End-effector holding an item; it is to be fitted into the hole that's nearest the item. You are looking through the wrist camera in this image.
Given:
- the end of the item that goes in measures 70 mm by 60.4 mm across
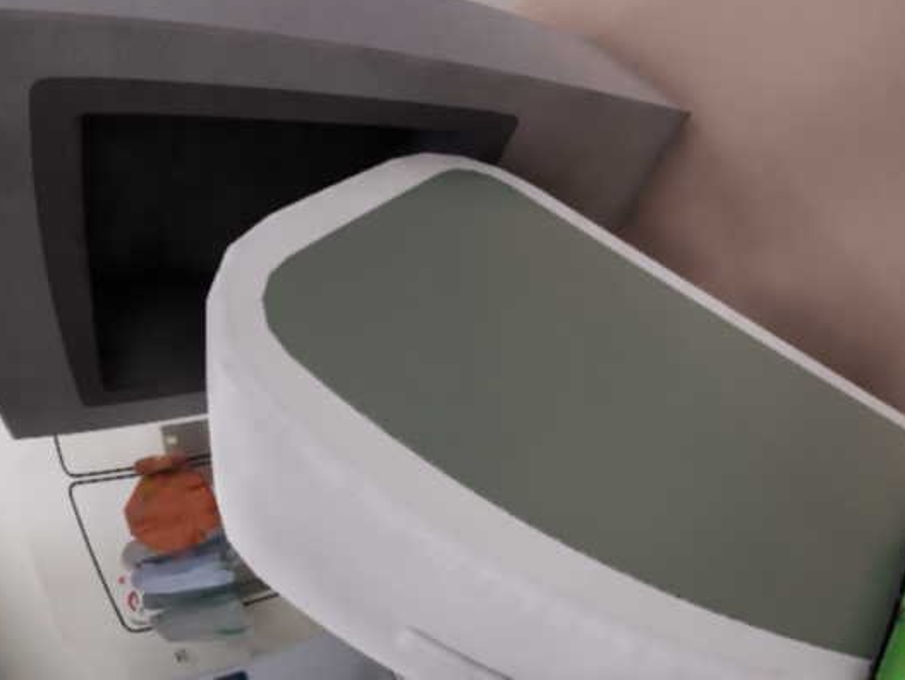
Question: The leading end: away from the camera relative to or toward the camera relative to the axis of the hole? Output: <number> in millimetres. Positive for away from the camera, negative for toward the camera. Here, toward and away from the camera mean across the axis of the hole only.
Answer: 2.1
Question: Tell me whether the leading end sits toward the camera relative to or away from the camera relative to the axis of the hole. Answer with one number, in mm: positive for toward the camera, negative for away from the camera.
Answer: -2.1
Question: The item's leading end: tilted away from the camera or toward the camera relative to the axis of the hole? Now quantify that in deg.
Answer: toward, 11°
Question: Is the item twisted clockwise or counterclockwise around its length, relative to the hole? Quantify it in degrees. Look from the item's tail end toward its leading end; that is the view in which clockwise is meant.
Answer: 0°
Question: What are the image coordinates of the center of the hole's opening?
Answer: [275, 271]
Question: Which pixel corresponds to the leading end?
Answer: [302, 313]
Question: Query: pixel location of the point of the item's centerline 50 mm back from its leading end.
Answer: [537, 480]
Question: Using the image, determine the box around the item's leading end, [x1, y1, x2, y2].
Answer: [219, 144, 414, 460]
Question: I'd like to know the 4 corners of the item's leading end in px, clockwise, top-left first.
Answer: [222, 230], [414, 144], [343, 352], [219, 460]
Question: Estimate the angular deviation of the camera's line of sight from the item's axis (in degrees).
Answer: 68°
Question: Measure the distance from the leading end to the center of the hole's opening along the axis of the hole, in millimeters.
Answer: 9.8 mm
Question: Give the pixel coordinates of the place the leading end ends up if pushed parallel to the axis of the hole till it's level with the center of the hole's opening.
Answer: [286, 274]
